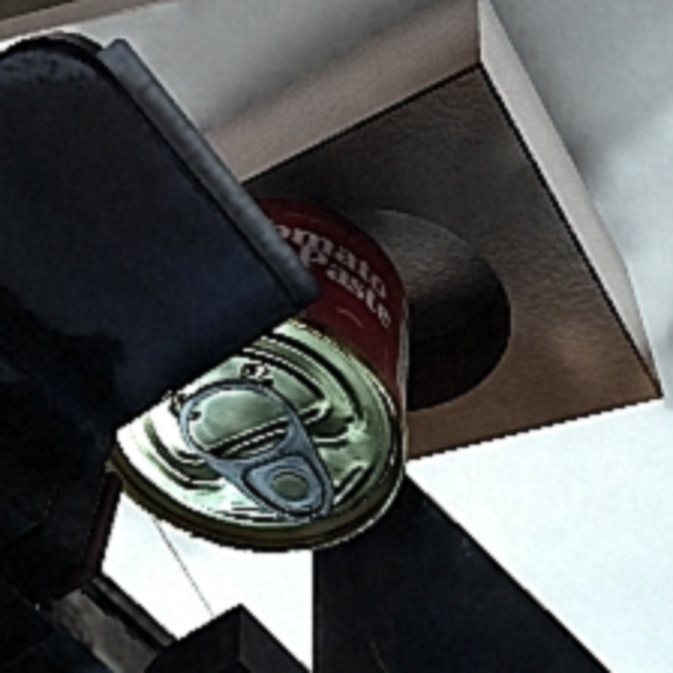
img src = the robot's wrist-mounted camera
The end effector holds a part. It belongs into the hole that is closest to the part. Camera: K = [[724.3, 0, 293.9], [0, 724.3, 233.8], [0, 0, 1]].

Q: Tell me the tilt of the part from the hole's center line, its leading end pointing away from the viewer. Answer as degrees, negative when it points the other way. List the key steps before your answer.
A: Leading end at (282, 307)
30 mm back along its center line: (250, 406)
If it were straight, that would be at (247, 419)
The difference has a component of 12.6 px toward the viewer
At about 3.72 px/mm, that's 12.6 / 3.72 = 3.4 mm
Its rear end leans asin(3.4 / 30) = 7° that way, so its leading end points away from the viewer
Answer: 7

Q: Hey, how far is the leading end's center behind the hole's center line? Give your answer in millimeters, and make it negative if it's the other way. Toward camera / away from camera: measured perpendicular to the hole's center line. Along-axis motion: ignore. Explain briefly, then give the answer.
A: Leading end at (282, 307), hole at (371, 320)
Gap along the axis ≈ 3.9 mm
Pushed straight in, it lands at (285, 295)
Its miss has a component of 4.8 px toward the viewer
Scale that way ≈ 3.52 px/mm
Offset = 4.8 / 3.52 = 1.4 mm
Answer: -1.4

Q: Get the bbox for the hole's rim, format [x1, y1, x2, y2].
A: [241, 208, 510, 411]

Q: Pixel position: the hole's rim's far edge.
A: (346, 407)

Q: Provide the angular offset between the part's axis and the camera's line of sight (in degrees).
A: 37

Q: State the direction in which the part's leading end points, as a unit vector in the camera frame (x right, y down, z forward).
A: [0.17, -0.48, 0.86]
